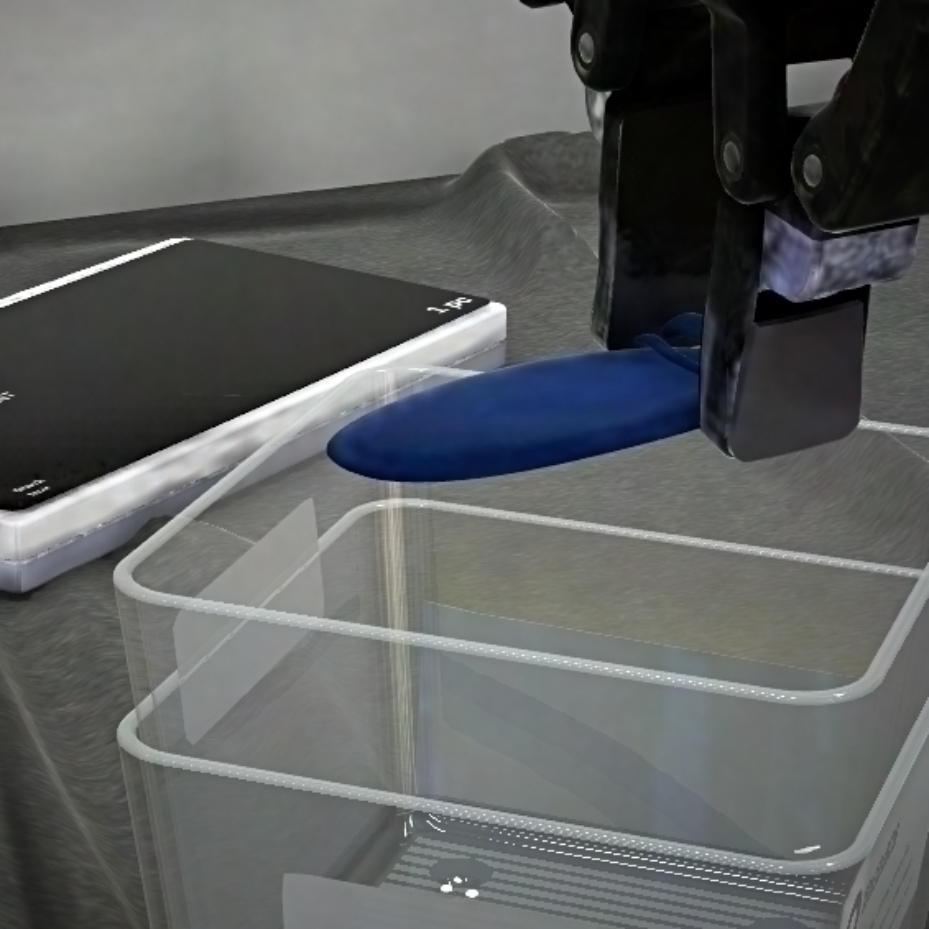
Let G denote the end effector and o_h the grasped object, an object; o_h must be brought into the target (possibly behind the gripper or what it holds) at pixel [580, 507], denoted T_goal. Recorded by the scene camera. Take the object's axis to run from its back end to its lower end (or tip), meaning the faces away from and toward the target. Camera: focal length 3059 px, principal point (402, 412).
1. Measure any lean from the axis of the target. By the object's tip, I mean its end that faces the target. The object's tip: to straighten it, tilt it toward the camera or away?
Toward, by 10°.
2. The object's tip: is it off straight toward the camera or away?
Away, by 10°.
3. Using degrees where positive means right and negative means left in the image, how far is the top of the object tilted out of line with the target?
-3°
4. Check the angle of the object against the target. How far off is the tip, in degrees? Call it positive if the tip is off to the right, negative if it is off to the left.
+3°
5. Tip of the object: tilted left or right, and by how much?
Right by 3°
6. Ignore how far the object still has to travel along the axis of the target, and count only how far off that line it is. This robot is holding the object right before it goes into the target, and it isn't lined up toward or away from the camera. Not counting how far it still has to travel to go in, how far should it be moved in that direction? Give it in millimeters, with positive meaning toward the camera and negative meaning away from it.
+10.1 mm
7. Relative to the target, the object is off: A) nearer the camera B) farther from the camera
B
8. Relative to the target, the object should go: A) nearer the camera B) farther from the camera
A
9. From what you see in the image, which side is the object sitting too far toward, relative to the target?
The left
